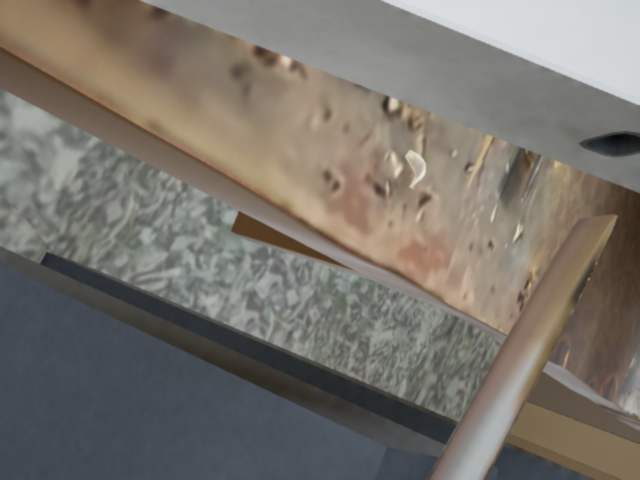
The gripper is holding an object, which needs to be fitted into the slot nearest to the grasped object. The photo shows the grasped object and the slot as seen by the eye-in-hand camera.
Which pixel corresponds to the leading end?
(597, 217)
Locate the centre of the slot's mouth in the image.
(619, 144)
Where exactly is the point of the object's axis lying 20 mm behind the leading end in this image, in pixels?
(521, 356)
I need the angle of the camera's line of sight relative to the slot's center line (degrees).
73
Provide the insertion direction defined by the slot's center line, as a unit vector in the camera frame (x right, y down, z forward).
[0.32, -0.95, 0.06]
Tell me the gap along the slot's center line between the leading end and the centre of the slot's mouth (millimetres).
9.8
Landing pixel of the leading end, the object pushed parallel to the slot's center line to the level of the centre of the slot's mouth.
(620, 144)
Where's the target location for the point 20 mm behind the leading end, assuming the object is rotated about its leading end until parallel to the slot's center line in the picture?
(548, 369)
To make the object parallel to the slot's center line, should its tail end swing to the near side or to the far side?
Far side
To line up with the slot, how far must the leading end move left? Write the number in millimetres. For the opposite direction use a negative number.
0.1
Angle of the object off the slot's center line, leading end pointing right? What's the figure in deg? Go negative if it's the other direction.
10
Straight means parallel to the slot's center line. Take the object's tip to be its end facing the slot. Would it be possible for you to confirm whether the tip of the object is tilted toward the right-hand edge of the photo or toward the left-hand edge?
It is tilted toward the right-hand edge.
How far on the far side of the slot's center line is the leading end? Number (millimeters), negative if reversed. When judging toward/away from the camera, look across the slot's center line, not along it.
-0.1
